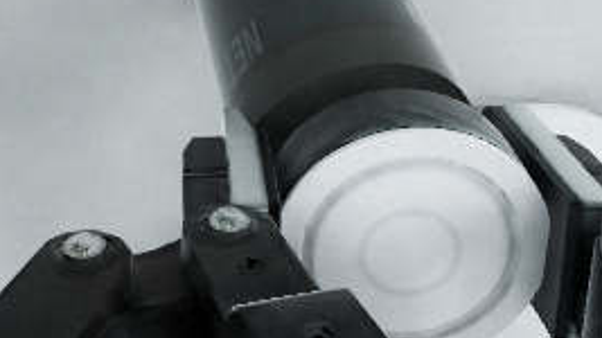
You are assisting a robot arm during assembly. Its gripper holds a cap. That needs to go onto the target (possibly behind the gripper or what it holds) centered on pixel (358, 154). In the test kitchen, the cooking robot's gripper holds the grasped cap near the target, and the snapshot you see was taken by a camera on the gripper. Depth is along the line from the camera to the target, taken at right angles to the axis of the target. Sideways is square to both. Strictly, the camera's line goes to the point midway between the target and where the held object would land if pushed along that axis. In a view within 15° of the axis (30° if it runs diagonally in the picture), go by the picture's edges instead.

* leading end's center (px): x=390, y=204
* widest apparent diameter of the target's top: 242 px
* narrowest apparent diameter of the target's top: 159 px
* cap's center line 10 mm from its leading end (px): x=405, y=242
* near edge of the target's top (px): x=324, y=74
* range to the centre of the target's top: 16.4 cm
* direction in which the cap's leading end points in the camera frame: [0.02, -0.34, 0.94]
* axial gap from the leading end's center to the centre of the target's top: 12.1 mm
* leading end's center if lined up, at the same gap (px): x=380, y=210
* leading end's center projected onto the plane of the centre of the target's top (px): x=366, y=148
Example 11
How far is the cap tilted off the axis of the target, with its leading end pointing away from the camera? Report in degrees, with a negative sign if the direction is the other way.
18.1
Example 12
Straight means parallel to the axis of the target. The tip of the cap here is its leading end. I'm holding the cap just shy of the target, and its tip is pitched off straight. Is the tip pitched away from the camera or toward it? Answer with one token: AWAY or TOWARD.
AWAY
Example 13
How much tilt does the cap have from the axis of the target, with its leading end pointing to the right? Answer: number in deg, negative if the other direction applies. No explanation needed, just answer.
0.5
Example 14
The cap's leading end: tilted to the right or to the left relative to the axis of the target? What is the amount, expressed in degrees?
right, 0.5 deg
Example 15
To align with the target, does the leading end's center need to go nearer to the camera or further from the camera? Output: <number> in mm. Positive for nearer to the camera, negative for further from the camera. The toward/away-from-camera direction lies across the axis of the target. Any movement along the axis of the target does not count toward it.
-0.6
